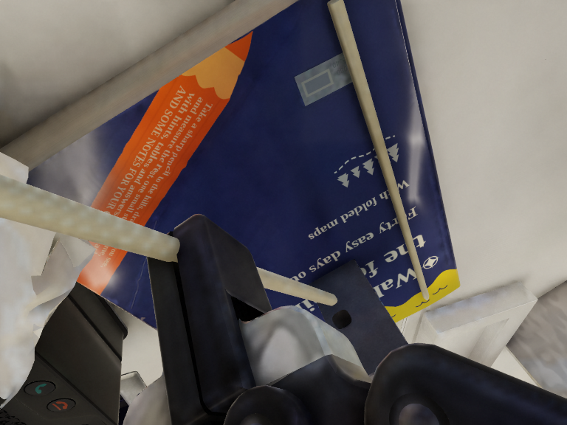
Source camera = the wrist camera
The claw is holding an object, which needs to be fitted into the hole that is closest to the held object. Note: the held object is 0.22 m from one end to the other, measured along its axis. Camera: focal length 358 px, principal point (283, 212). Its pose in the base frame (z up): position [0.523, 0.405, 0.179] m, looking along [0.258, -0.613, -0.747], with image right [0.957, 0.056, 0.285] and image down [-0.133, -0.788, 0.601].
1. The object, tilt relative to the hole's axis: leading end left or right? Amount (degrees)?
left, 1°
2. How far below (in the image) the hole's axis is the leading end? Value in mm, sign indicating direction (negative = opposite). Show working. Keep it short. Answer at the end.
Leading end at (332, 299), hole at (341, 319)
Gap along the axis ≈ 20.2 mm
Pushed straight in, it lands at (343, 317)
Its miss has a component of 1.8 px up in the image
Scale that way ≈ 1.7 px/mm
Offset = 1.8 / 1.7 = 1.1 mm
Answer: -1.1
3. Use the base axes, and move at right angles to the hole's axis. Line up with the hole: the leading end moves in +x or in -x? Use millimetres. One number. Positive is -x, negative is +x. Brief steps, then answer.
Move right ≈ -1.2 mm, along [0.83, 0.45, 0.31]
Move down in the image ≈ 1.1 mm, along [-0.27, -0.15, 0.95]
x: -1.2 × 0.83 + 1.1 × -0.27 = -1.3 mm
Answer: +1.3
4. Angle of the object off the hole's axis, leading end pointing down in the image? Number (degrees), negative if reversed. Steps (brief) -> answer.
Leading end at (332, 299)
50 mm back along its center line: (301, 290)
If it were straight, that would be at (294, 244)
The difference has a component of 40.6 px down in the image
At about 2.04 px/mm, that's 40.6 / 2.04 = 19.9 mm
Its back end leans asin(19.9 / 50) = 23° that way, so its leading end points up in the image
Answer: -23
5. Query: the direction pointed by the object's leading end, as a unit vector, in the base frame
[0.53, -0.75, -0.38]
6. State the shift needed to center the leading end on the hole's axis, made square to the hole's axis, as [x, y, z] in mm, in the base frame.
[-1.3, -0.7, 0.6]
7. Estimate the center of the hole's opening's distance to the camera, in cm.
20.8 cm
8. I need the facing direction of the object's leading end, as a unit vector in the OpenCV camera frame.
[0.36, 0.29, 0.89]
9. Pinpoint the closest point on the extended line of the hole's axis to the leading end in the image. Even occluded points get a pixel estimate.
(329, 302)
